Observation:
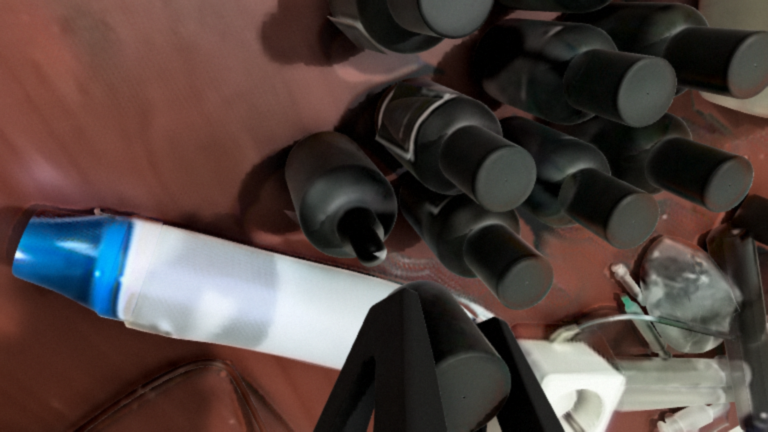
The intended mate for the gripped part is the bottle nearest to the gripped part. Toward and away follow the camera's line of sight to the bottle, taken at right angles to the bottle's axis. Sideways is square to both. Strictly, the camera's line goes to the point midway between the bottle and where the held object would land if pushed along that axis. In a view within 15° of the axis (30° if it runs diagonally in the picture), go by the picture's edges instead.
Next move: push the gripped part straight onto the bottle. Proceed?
Yes. It's lined up and straight, so push it straight on.
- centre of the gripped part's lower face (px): [415, 316]
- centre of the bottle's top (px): [372, 253]
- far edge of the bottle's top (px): [378, 264]
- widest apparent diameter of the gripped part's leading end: 86 px
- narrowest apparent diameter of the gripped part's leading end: 68 px
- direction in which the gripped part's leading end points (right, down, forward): [-0.28, -0.37, 0.88]
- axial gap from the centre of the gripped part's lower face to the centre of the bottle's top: 33.3 mm
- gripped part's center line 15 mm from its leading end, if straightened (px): [437, 355]
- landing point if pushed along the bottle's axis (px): [379, 254]
